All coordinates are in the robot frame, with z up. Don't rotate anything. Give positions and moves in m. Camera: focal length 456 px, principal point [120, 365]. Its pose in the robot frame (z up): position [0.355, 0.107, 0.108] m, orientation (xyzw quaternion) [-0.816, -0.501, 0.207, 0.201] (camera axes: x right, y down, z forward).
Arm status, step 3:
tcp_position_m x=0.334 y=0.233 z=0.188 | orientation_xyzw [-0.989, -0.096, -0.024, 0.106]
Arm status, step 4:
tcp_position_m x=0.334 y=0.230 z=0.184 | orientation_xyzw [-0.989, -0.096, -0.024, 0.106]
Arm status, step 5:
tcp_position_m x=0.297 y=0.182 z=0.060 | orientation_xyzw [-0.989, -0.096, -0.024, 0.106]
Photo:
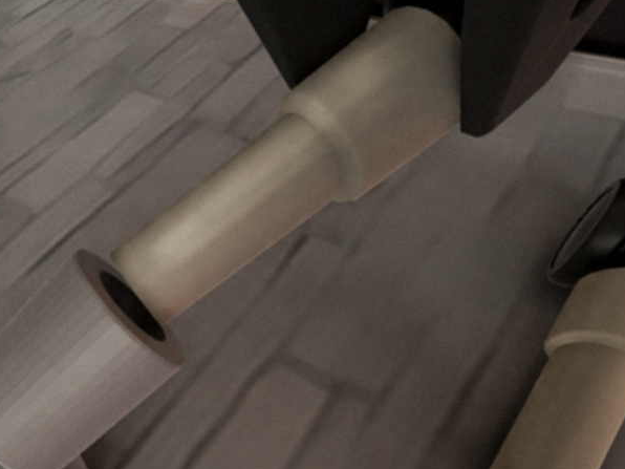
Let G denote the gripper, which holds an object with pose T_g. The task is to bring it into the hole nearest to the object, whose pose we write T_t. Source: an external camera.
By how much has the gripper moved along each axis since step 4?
x=-0.037 y=-0.048 z=-0.124
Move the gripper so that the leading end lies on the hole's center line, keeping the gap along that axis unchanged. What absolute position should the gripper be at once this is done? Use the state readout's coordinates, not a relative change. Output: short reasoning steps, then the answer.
Now at x=0.297 y=0.182 z=0.060
Move by x=0.003 y=0.000 z=0.000
x: 0.297 + 0.003 = 0.300
y: 0.182 + 0.000 = 0.182
z: 0.060 + 0.000 = 0.060
So: x=0.300 y=0.182 z=0.060
